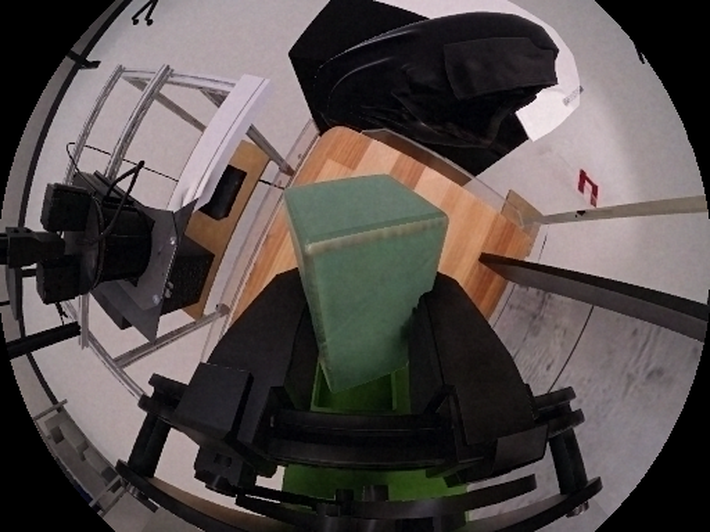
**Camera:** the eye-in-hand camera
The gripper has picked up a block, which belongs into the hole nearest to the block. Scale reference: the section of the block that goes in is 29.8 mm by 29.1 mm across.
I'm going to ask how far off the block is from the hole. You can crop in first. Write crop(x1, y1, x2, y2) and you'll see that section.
crop(190, 150, 540, 500)
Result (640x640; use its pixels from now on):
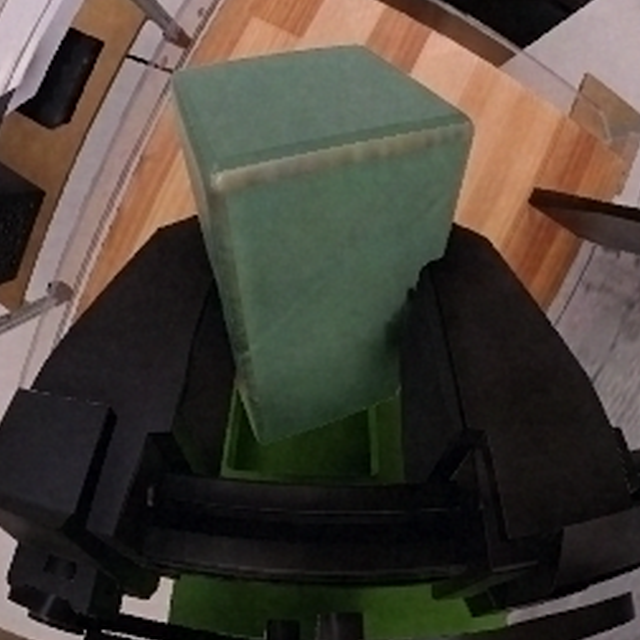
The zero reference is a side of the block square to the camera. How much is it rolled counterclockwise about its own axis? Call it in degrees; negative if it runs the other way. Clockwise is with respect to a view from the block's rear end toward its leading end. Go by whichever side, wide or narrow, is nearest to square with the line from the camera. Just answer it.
21
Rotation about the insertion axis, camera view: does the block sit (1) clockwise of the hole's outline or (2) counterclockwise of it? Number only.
2
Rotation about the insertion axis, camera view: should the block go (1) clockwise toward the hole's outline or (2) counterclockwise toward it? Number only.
1
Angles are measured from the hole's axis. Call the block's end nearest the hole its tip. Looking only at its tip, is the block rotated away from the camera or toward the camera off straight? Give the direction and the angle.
Away from the camera, 3°
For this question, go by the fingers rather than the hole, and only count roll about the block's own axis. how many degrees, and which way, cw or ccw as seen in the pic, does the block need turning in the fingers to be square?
24° cw
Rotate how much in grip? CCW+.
-24°
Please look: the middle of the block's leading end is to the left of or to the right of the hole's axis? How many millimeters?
0.2 mm left
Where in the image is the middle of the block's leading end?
[305, 367]
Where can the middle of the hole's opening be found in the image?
[305, 411]
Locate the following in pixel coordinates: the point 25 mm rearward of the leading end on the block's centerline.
[305, 290]
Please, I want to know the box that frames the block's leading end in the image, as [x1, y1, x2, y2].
[220, 299, 400, 449]
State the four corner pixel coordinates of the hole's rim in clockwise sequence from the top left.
[242, 353], [371, 357], [379, 475], [225, 469]
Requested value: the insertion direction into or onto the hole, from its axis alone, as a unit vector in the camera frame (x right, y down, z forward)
[-0.01, 0.80, 0.59]
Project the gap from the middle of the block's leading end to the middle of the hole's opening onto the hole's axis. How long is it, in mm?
19.4 mm
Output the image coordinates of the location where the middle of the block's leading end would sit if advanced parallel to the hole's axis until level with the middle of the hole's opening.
[304, 410]
